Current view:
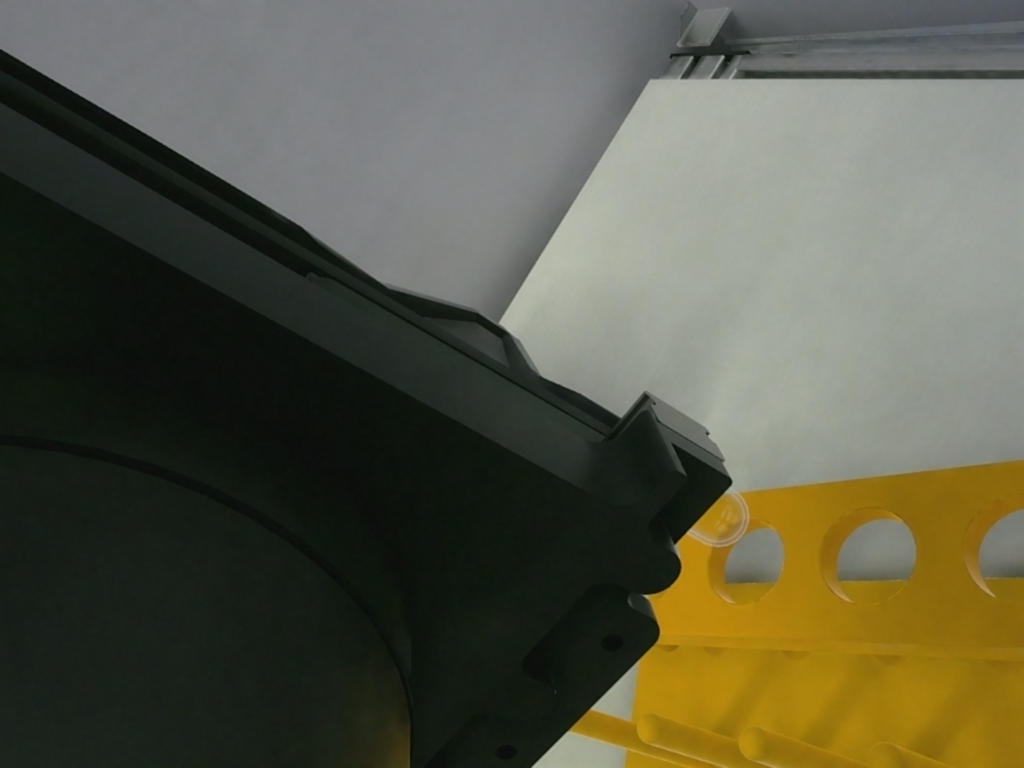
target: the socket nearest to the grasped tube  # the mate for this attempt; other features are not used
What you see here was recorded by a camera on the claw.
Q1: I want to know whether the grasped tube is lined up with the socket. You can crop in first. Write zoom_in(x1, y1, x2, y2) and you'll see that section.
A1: zoom_in(620, 430, 860, 670)
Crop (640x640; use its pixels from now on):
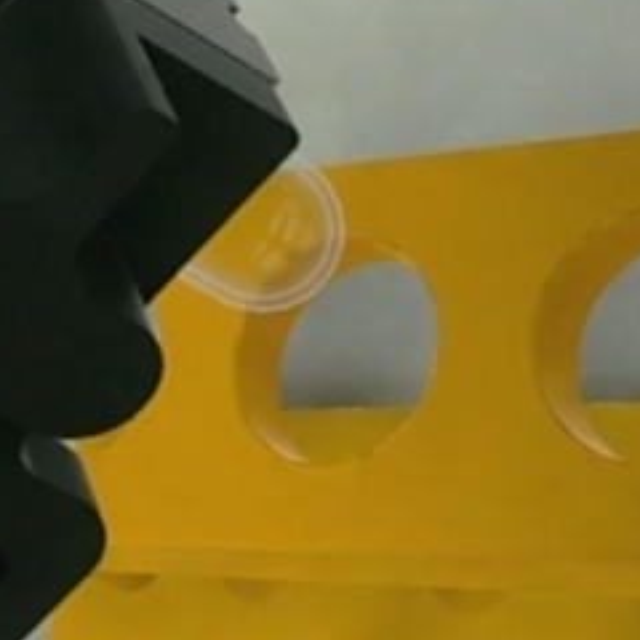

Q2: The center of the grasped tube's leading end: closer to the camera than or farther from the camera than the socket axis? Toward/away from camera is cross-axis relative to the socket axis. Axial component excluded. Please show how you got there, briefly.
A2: Leading end at (317, 261), socket at (331, 347)
Gap along the axis ≈ 9.8 mm
Pushed straight in, it lands at (378, 295)
Its miss has a component of 16.8 px closer to the camera
Scale that way ≈ 8.78 px/mm
Offset = 16.8 / 8.78 = 1.9 mm
Answer: closer

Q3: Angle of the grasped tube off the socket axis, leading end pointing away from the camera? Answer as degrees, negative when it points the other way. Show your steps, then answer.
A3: If it were straight, the grasped tube would be seen about 40° from end-on
It's seen about 52° from end-on
Its rear end leans 52 - 40 = 12° farther from the camera, so its leading end points closer to the camera
Answer: -12

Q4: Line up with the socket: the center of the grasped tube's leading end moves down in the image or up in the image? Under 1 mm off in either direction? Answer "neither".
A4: down
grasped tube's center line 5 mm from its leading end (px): (278, 238)
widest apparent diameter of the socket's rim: 234 px
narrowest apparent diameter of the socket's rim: 192 px
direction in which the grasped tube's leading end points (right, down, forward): [0.81, 0.47, 0.34]
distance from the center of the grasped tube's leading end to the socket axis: 6.7 mm
